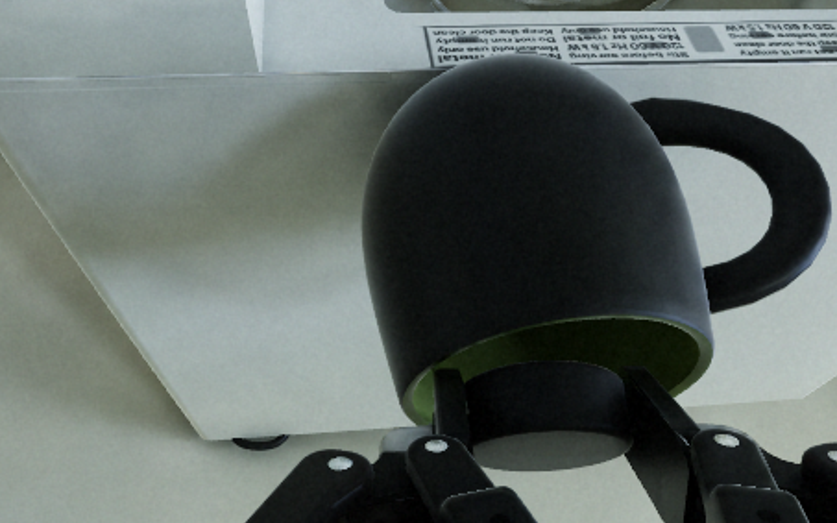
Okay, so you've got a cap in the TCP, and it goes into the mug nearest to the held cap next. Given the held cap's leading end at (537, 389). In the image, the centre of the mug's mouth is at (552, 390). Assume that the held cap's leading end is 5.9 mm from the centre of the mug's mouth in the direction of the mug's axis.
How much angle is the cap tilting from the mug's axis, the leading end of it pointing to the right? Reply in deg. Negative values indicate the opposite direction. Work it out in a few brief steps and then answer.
Leading end at (537, 389)
10 mm back along its center line: (541, 426)
If it were straight, that would be at (545, 425)
The difference has a component of 4.0 px to the left
At about 3.97 px/mm, that's 4.0 / 3.97 = 1.0 mm
Its rear end leans asin(1.0 / 10) = 6° that way, so its leading end points to the right
So: 6
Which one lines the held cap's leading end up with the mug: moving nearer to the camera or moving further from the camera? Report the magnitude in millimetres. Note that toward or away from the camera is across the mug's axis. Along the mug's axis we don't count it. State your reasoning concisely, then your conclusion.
Leading end at (537, 389), mug at (552, 390)
Gap along the axis ≈ 5.9 mm
Pushed straight in, it lands at (533, 368)
Its miss has a component of 24.4 px nearer to the camera
Scale that way ≈ 1.36 px/mm
Offset = 24.4 / 1.36 = 17.9 mm
So: further, 17.9 mm
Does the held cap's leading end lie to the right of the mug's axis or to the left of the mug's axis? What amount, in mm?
left, 3.8 mm
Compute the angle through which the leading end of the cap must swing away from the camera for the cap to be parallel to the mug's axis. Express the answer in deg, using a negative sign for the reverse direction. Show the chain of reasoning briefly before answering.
Leading end at (537, 389)
10 mm back along its center line: (541, 426)
If it were straight, that would be at (545, 425)
The difference has a component of 0.4 px further from the camera
At about 1.26 px/mm, that's 0.4 / 1.26 = 0.3 mm
Its rear end leans asin(0.3 / 10) = 2° that way, so its leading end points nearer to the camera
So: 2
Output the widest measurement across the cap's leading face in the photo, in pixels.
165 px
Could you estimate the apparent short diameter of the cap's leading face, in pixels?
55 px
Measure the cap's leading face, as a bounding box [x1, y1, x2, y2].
[457, 357, 621, 414]
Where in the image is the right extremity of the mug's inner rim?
(701, 362)
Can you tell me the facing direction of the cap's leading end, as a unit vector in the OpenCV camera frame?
[0.00, -0.88, 0.47]
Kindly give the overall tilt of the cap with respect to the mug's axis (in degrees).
6 deg
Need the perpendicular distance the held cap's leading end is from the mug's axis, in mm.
18.3 mm
